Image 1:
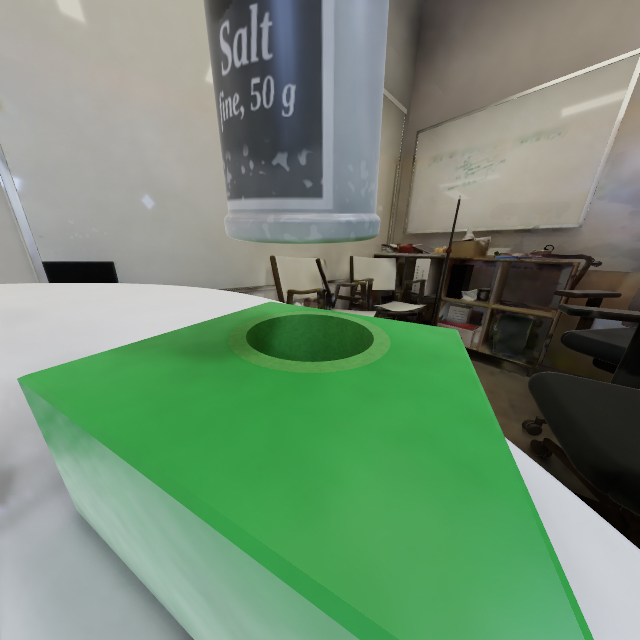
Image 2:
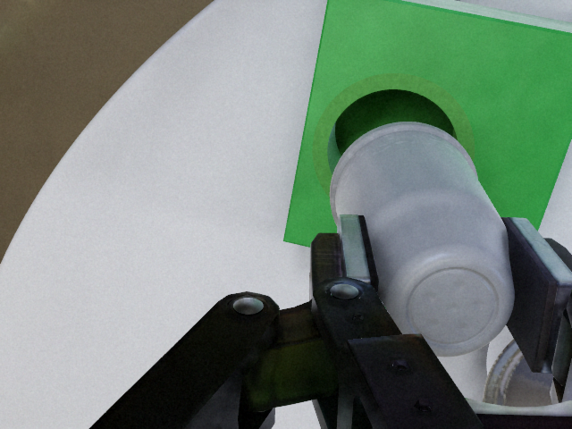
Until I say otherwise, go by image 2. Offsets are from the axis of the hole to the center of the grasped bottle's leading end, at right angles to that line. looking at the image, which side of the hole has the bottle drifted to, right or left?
right
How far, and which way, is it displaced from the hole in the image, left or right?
3.9 mm right
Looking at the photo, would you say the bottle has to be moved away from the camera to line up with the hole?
No
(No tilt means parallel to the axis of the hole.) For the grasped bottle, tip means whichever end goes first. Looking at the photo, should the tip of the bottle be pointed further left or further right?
It should be pointed further right.
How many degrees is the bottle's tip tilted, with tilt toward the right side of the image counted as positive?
-9°
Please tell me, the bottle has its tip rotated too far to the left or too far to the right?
Too far to the left.
